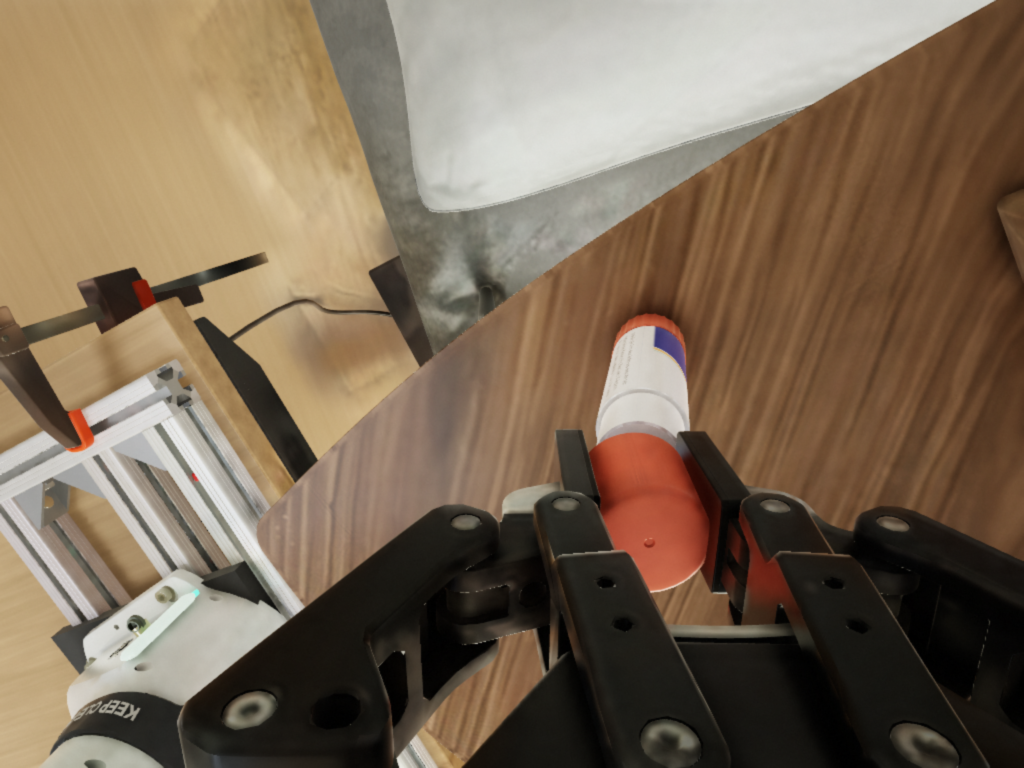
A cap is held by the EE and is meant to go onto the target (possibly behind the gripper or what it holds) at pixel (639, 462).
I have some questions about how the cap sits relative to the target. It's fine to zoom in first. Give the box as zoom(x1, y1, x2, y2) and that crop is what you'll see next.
zoom(540, 370, 720, 550)
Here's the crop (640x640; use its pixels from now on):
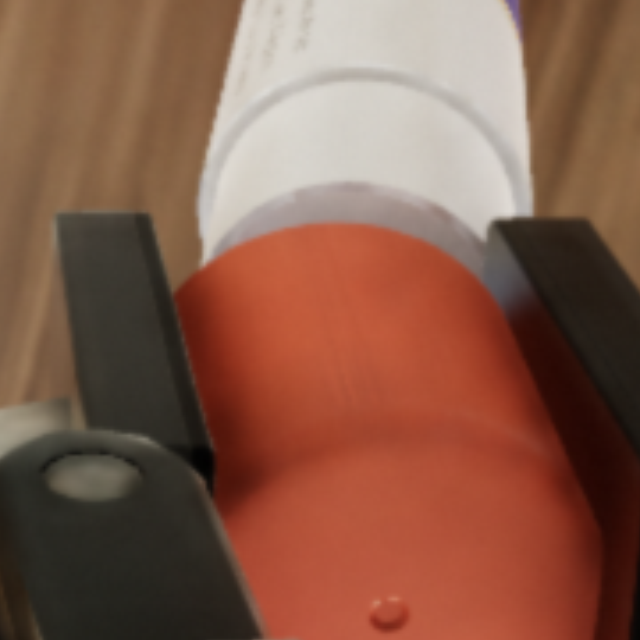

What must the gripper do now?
Tilt the cap's tail end 11° left, pivoting on its leading end. Move the cap 2 mm right and 1 mm closer to the camera. Then slide it straight on.
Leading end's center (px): [324, 395]
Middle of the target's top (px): [352, 329]
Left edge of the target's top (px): [190, 311]
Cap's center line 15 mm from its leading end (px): [359, 515]
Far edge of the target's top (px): [339, 469]
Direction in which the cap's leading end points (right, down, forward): [0.02, -0.37, 0.93]
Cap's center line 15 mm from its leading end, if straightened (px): [313, 511]
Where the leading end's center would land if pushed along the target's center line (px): [330, 340]
